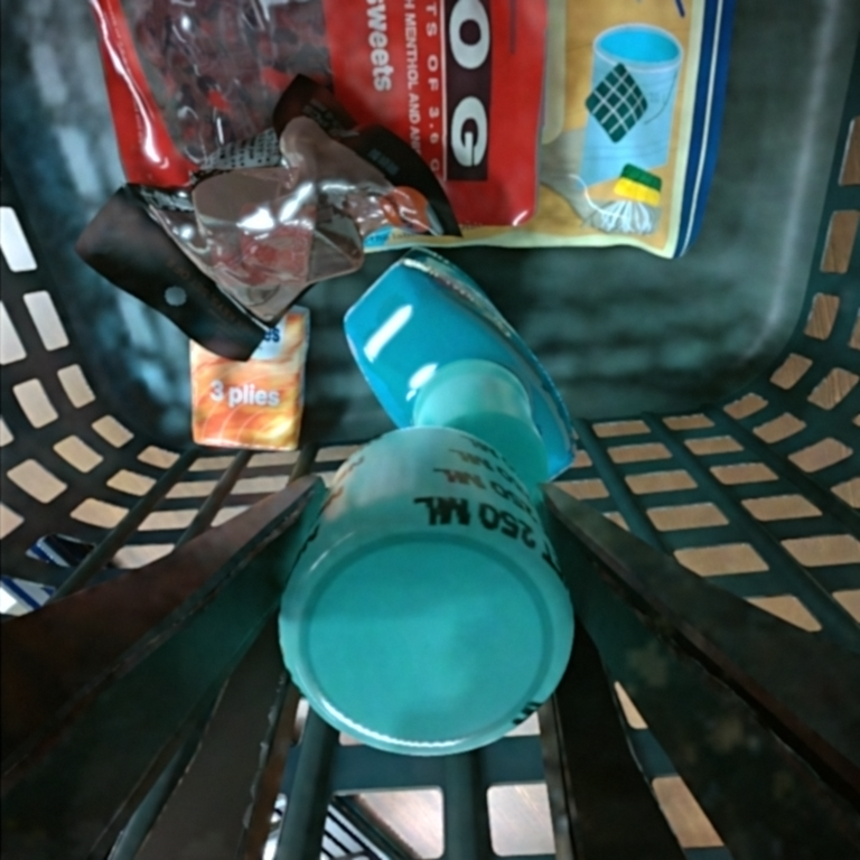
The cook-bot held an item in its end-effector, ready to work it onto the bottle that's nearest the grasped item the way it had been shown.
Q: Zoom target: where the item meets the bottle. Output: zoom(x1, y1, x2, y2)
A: zoom(180, 290, 670, 780)
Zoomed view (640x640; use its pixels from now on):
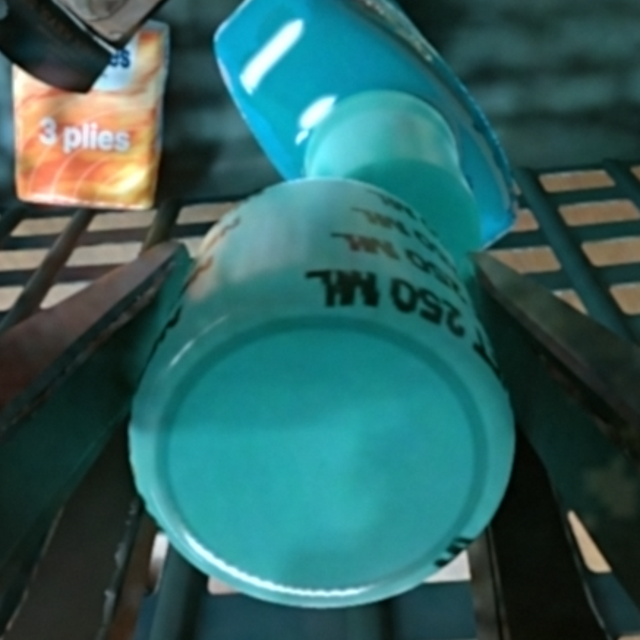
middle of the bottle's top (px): x=396, y=243
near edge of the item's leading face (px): x=309, y=175
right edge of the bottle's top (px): x=484, y=236
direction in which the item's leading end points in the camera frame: [0.00, -0.25, 0.97]
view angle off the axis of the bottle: 30°
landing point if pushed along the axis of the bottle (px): x=324, y=258
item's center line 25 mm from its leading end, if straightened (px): x=319, y=474
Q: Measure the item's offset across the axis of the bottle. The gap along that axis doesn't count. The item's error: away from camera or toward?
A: Away from the camera.
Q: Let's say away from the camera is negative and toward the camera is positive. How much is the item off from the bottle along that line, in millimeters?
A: -1.6 mm
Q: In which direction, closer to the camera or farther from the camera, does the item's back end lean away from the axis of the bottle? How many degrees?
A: closer, 9°
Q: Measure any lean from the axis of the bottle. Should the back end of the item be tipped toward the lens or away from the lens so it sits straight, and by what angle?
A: Away from the lens, 9°
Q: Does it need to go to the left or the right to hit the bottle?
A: right
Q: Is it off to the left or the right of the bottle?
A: left
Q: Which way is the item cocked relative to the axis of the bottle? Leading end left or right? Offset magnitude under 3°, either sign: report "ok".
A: ok
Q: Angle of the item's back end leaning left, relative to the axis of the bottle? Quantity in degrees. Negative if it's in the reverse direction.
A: -1
